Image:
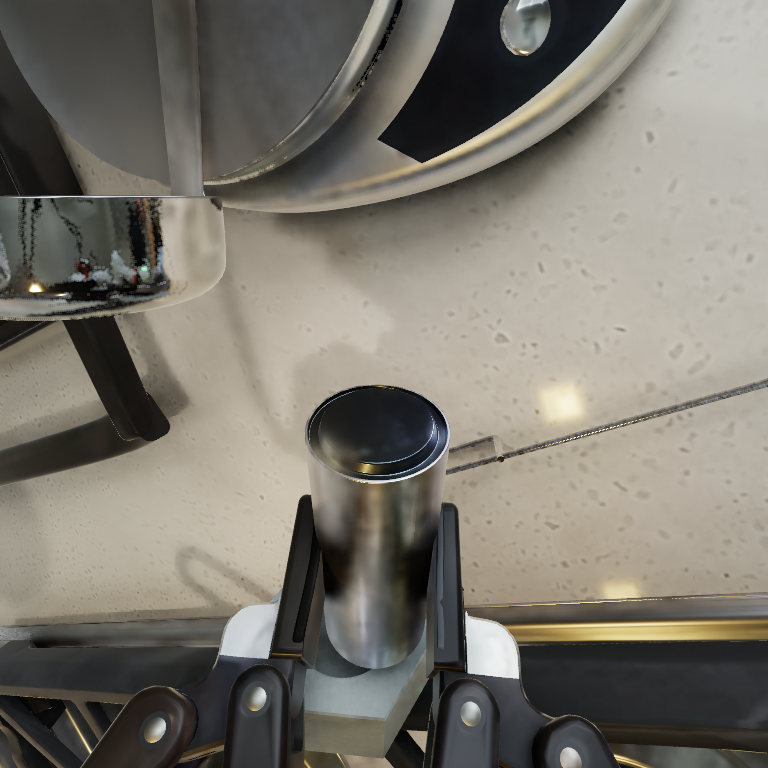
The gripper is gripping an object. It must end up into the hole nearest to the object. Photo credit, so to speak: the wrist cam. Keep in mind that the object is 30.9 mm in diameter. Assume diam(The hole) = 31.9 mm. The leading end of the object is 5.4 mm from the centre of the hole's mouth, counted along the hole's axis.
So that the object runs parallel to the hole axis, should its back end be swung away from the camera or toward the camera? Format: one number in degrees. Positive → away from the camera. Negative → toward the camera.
1

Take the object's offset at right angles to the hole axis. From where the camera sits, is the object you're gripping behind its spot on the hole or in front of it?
In front

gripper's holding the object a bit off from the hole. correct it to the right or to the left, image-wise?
to the left

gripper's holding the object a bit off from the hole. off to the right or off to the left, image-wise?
to the right

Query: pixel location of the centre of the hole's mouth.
(345, 623)

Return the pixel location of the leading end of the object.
(375, 615)

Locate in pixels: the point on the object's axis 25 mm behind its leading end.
(375, 570)

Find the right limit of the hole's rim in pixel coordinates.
(395, 620)

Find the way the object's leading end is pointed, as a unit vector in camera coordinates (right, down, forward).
[-0.02, 0.80, 0.60]

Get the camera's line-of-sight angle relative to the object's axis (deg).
27°

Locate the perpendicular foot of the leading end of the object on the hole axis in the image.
(345, 614)

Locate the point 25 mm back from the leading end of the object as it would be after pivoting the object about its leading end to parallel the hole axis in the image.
(375, 569)

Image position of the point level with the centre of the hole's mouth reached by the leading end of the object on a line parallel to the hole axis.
(375, 624)
